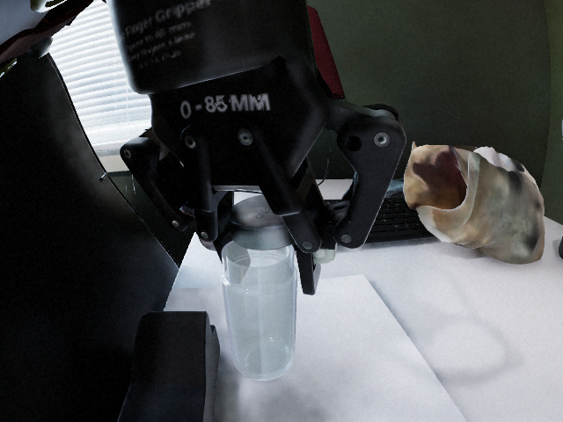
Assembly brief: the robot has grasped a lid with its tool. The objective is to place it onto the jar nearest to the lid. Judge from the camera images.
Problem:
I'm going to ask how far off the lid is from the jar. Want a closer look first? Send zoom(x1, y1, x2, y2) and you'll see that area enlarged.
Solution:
zoom(200, 170, 350, 320)
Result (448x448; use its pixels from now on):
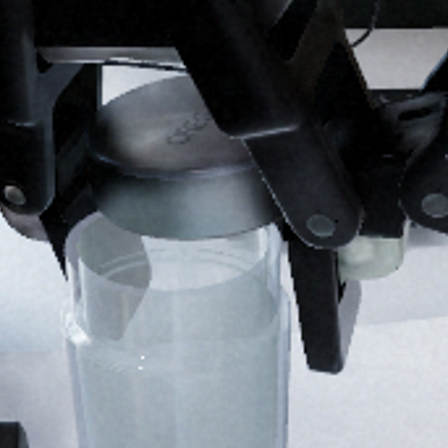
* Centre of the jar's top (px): [172, 239]
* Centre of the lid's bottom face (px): [207, 178]
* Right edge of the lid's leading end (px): [322, 164]
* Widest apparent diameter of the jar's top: 217 px
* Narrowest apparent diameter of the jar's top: 103 px
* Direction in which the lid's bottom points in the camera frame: [0.09, 0.90, 0.42]
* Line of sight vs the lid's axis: 62°
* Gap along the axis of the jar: 5 mm
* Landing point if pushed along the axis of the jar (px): [208, 199]

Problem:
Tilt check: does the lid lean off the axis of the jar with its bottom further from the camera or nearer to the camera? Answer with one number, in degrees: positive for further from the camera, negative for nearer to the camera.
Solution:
5

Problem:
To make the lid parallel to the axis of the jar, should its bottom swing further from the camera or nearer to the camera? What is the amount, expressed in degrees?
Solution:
5° nearer

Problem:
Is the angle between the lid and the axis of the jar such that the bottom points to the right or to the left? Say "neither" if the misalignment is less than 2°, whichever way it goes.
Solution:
Right

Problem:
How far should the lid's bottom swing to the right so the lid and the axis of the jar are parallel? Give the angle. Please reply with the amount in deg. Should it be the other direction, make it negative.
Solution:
-6

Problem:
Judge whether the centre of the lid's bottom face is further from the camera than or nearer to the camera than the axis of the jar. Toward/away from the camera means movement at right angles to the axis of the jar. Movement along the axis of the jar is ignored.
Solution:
Further

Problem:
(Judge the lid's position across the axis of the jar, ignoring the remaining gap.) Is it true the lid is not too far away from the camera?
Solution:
No
